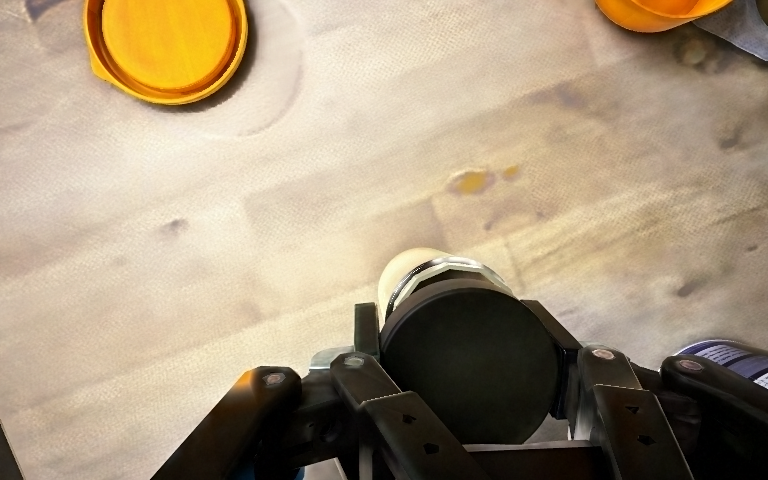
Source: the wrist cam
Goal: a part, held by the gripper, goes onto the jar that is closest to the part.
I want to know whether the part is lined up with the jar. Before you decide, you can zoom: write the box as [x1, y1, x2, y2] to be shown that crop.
[260, 130, 610, 480]
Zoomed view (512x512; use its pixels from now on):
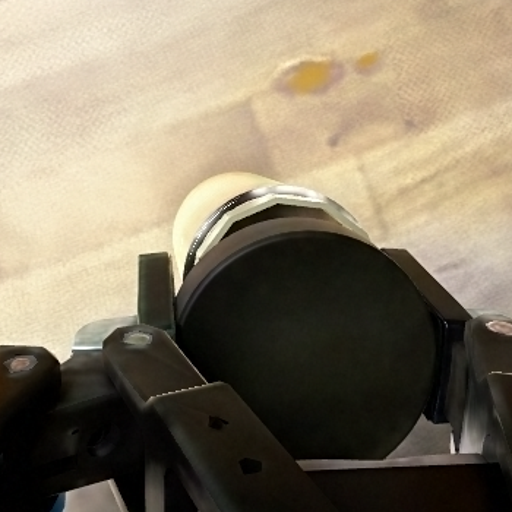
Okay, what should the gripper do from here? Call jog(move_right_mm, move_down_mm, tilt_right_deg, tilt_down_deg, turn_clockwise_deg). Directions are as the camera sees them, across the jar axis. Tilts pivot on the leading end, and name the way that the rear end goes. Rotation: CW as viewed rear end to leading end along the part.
jog(3.1, -4.9, -1, -5, 0)
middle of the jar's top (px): x=289, y=293
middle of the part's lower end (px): x=291, y=338
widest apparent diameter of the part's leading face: 250 px
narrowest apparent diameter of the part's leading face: 235 px
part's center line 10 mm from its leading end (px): x=302, y=358
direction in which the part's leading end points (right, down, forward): [-0.05, -0.13, 0.99]
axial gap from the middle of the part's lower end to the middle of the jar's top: 1.83 cm
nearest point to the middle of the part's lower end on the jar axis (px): x=306, y=314
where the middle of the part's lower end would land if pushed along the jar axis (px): x=276, y=315
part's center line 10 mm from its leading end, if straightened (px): x=301, y=354
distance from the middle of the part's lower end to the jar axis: 0.58 cm
